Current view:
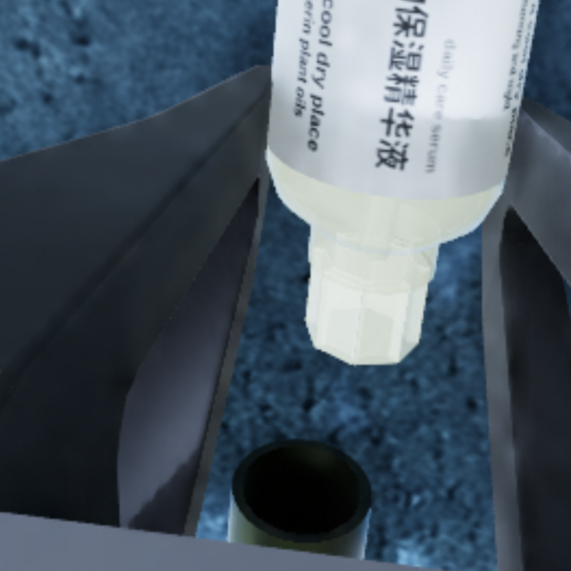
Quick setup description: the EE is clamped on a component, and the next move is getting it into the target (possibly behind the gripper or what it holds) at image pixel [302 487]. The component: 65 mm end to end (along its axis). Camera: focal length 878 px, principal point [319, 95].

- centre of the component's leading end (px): [361, 332]
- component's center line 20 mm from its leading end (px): [381, 182]
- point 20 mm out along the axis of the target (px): [316, 353]
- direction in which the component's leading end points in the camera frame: [-0.10, 0.95, 0.31]
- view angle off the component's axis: 58°
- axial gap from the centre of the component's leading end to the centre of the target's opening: 22.8 mm
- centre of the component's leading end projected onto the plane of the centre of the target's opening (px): [342, 483]

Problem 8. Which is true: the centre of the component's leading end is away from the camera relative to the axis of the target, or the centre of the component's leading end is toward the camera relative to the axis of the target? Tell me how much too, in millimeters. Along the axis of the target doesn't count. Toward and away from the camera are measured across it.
away, 1.7 mm
